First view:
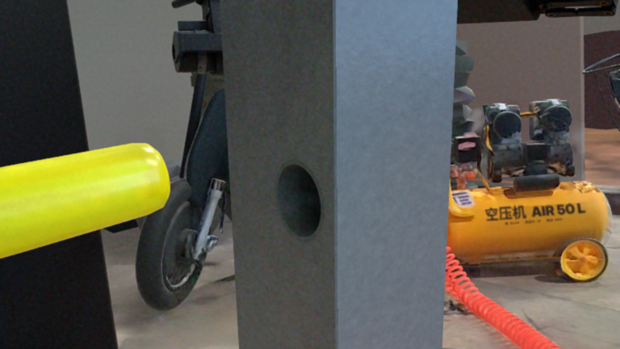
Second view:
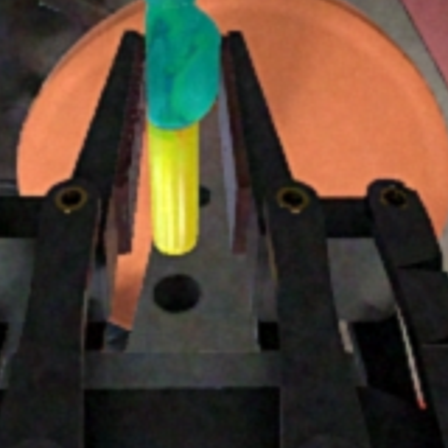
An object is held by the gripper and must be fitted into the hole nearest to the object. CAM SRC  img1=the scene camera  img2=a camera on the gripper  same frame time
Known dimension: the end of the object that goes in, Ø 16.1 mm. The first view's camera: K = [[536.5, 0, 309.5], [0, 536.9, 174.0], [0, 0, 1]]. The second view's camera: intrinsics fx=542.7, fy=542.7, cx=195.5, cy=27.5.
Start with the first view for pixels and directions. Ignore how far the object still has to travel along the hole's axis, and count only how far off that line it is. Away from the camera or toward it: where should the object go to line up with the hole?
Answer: Away from it
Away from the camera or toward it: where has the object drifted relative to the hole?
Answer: Toward it
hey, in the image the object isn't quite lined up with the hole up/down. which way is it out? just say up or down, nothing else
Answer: up
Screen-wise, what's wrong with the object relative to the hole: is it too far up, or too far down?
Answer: It's too far up on the screen.
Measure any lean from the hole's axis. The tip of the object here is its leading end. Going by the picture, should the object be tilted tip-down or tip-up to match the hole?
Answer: tip-down
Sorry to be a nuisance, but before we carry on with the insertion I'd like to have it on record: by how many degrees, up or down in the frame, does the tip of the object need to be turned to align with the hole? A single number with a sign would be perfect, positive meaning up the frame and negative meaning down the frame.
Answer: -4°
